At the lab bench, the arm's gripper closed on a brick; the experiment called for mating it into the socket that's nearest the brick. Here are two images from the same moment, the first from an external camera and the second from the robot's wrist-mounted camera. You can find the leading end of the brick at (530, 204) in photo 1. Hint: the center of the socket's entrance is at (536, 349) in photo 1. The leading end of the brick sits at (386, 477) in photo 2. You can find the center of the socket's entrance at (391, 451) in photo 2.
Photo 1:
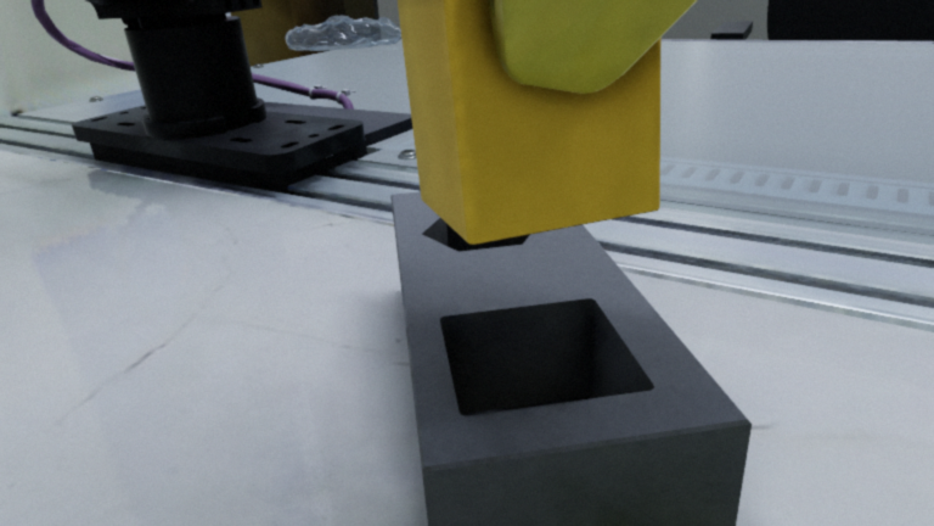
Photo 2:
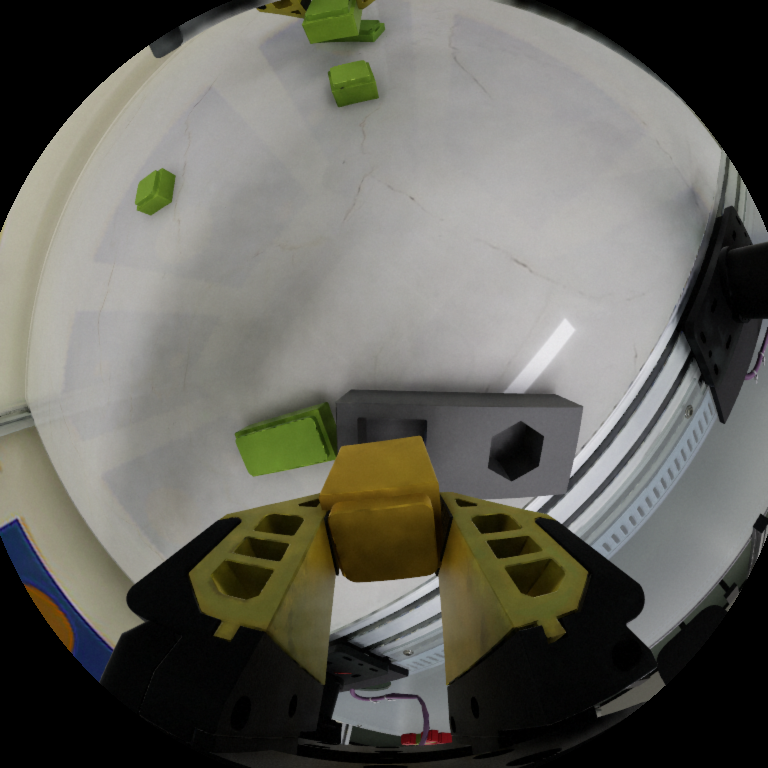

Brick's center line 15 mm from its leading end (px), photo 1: (524, 116)
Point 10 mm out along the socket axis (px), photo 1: (535, 303)
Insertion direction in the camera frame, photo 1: [0.06, 0.90, 0.42]
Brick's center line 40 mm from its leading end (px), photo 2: (385, 540)
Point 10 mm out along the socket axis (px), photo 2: (389, 459)
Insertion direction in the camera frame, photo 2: [0.11, -0.15, 0.98]
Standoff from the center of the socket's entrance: 29.2 mm
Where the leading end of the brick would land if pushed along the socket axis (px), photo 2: (392, 450)
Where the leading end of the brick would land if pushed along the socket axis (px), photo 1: (532, 348)
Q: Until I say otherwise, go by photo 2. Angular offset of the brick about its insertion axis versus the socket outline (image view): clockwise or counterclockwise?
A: counterclockwise
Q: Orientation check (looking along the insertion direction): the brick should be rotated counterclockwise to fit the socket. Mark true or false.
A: False
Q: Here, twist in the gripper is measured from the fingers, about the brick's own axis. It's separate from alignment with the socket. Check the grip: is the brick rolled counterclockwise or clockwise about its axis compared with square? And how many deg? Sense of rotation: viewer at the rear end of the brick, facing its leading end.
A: Counterclockwise, 10°
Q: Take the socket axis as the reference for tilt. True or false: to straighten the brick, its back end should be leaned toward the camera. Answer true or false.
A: false
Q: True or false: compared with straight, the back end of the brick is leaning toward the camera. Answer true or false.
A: true
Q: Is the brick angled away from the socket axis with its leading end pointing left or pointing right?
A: Left
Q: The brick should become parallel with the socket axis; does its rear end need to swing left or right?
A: Left
